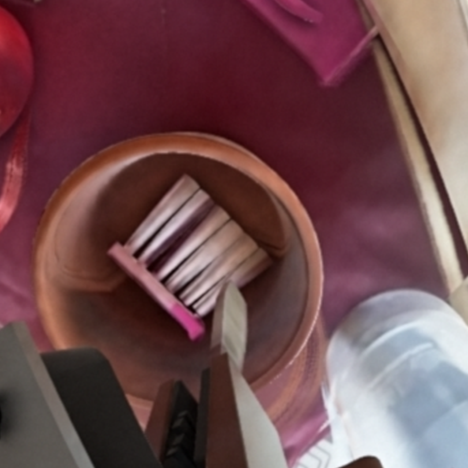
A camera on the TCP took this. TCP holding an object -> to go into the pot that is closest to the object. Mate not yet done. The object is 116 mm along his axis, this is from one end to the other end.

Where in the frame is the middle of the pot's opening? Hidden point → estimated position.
[171, 287]
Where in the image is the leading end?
[235, 293]
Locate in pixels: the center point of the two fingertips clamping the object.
[219, 412]
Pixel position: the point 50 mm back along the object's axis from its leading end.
[229, 341]
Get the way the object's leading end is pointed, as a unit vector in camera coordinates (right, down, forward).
[0.06, -0.37, 0.93]
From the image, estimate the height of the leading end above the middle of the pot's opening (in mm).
5.6 mm
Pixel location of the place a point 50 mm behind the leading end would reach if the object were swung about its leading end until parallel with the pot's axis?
[235, 348]
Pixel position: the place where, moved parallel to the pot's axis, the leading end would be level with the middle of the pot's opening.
[235, 289]
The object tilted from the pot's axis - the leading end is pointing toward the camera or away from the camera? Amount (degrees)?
Away, 2°
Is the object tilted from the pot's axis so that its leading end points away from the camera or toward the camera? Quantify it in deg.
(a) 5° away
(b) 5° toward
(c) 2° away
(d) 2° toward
c
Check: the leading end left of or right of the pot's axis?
Right
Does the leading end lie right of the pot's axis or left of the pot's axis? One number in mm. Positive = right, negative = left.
26.3
